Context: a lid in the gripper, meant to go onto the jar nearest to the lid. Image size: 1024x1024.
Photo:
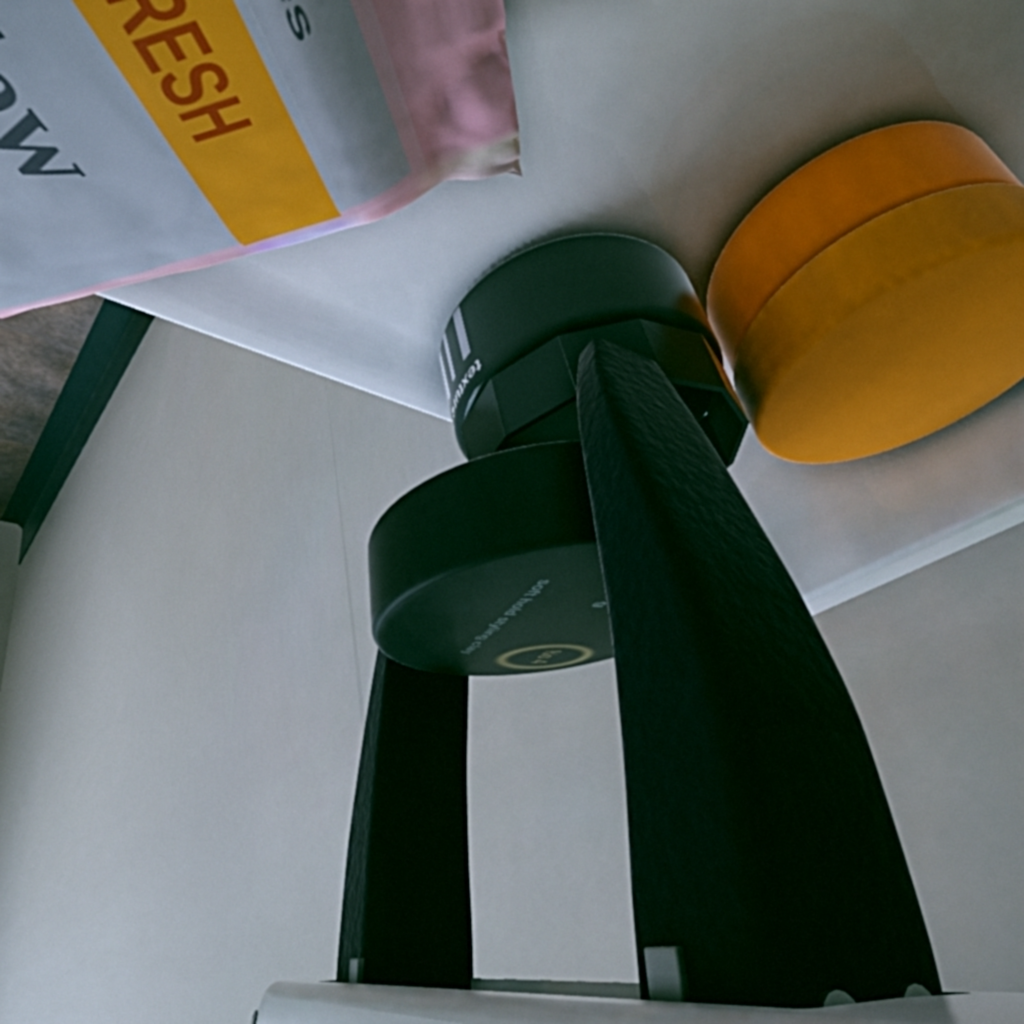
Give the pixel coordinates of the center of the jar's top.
(610, 472)

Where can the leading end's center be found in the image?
(540, 536)

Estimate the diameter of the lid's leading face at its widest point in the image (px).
347 px

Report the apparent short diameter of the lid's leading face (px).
156 px

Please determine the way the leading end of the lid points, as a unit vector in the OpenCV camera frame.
[-0.14, -0.87, 0.48]

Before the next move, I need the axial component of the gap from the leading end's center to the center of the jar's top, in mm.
15.6 mm

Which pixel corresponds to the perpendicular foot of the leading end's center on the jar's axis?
(629, 530)

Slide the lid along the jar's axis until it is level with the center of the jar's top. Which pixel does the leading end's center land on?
(524, 476)

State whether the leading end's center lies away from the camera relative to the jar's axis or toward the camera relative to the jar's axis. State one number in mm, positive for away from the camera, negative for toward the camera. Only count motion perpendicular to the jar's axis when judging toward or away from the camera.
-9.8

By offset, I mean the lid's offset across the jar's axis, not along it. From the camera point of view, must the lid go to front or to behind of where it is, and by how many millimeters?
To behind, 9.8 mm

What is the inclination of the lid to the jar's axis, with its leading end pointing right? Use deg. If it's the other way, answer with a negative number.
4

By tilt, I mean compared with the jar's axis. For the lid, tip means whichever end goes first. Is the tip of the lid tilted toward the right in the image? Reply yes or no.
yes

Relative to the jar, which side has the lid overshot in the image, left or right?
Left
